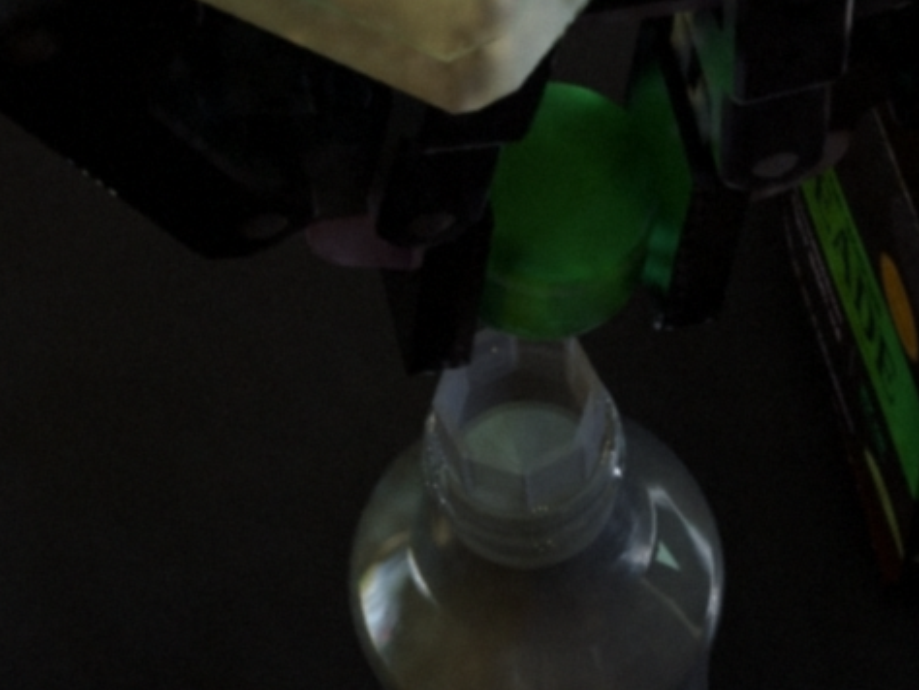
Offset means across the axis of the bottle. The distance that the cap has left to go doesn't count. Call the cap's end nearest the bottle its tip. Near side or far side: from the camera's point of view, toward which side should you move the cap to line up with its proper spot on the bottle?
Near side

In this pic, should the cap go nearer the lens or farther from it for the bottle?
Nearer

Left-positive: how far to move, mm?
4 mm

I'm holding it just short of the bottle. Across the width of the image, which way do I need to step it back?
To the left.

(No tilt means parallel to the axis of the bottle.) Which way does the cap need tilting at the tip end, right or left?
Right

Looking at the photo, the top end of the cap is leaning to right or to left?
right

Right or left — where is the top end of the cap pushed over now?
It is pushed over to the right.
